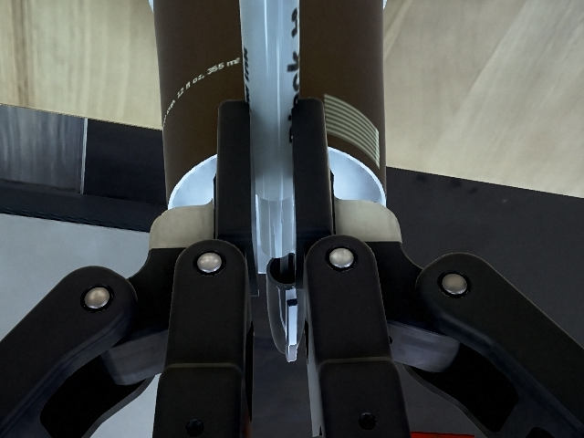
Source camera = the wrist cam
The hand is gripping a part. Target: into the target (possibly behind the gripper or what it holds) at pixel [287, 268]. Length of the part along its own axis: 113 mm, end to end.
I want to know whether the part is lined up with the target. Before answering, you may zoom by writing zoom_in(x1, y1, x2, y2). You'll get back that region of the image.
zoom_in(190, 150, 380, 340)
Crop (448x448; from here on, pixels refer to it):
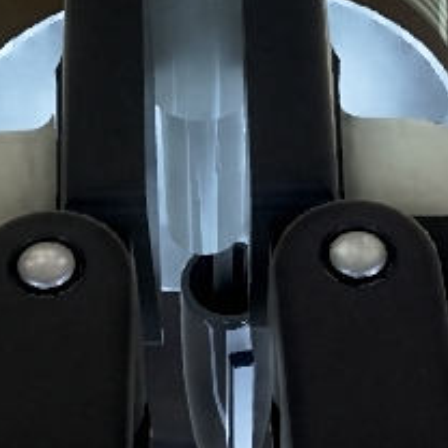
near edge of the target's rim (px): [230, 315]
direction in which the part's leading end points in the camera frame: [0.00, 0.60, 0.80]
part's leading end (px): [205, 222]
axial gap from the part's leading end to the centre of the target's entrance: 15 mm
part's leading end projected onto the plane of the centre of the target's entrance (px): [206, 291]
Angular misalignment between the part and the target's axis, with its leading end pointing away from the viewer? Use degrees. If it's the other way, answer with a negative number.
0
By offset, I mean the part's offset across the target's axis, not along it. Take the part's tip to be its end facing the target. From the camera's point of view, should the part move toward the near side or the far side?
Toward the far side.
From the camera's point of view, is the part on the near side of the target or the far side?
The near side.
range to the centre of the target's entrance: 20.1 cm
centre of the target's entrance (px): [229, 280]
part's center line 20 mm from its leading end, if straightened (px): [202, 115]
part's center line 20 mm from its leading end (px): [201, 116]
